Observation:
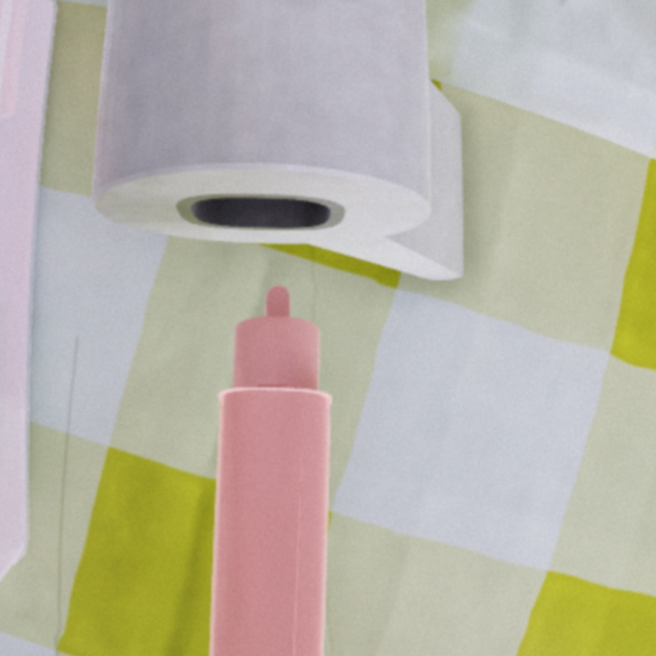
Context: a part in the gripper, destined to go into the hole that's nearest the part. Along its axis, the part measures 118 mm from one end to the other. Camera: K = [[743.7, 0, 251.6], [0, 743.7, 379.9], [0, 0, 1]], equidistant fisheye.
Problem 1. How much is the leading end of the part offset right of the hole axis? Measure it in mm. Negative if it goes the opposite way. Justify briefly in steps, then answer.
Leading end at (278,286), hole at (261,214)
Gap along the axis ≈ 10.8 mm
Pushed straight in, it lands at (280,208)
Its miss has a component of 19.3 px right
Scale that way ≈ 7.14 px/mm
Offset = 19.3 / 7.14 = 2.7 mm
Final answer: 2.7
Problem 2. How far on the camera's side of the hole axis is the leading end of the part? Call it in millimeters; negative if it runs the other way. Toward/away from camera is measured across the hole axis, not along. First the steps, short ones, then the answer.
Leading end at (278,286), hole at (261,214)
Gap along the axis ≈ 10.8 mm
Pushed straight in, it lands at (280,208)
Its miss has a component of 6.4 px toward the camera
Scale that way ≈ 1.55 px/mm
Offset = 6.4 / 1.55 = 4.1 mm
Final answer: 4.1
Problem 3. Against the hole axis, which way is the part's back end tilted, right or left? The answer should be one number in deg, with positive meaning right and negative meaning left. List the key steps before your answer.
Leading end at (278,286)
30 mm back along its center line: (271,509)
If it were straight, that would be at (271,506)
The difference has a component of 0.6 px left
At about 7.62 px/mm, that's 0.6 / 7.62 = 0.1 mm
Its back end leans asin(0.1 / 30) = 0° that way
Final answer: 0
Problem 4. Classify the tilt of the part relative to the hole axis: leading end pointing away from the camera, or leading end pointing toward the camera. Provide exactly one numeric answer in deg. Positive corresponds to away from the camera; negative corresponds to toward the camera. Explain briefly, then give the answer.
If it were straight, the part would be seen about 83° from end-on
It's seen about 68° from end-on
Its back end leans 83 - 68 = 15° toward the camera, so its leading end points away from the camera
Final answer: 15
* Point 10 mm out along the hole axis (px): (258,283)
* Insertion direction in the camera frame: [0.03, -1.00, -0.01]
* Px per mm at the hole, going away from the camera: 1.5
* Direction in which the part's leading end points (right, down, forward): [0.04, -0.97, 0.25]
